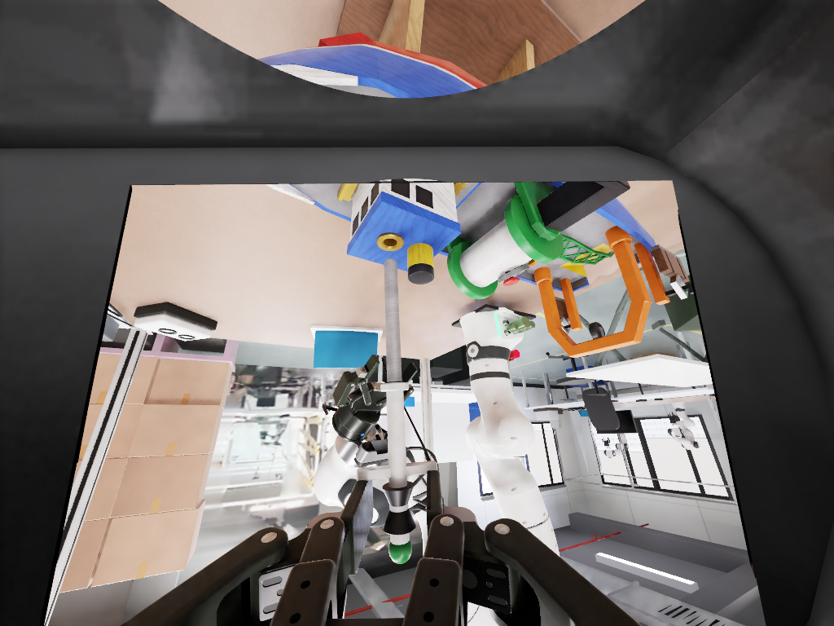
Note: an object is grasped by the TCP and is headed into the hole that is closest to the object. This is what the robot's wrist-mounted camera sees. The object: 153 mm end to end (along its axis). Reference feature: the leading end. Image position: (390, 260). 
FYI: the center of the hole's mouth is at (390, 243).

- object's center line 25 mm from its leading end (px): (391, 299)
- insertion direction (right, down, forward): [-0.03, -0.92, 0.38]
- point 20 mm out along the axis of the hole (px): (390, 271)
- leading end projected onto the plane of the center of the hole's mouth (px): (390, 242)
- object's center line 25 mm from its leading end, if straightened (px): (389, 297)
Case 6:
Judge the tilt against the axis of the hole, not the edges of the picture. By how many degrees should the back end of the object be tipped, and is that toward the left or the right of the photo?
2°, toward the left.
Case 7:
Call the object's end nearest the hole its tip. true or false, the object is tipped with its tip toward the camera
true
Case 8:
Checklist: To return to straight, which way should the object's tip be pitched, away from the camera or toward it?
The tip should be pitched 7° away from the camera.
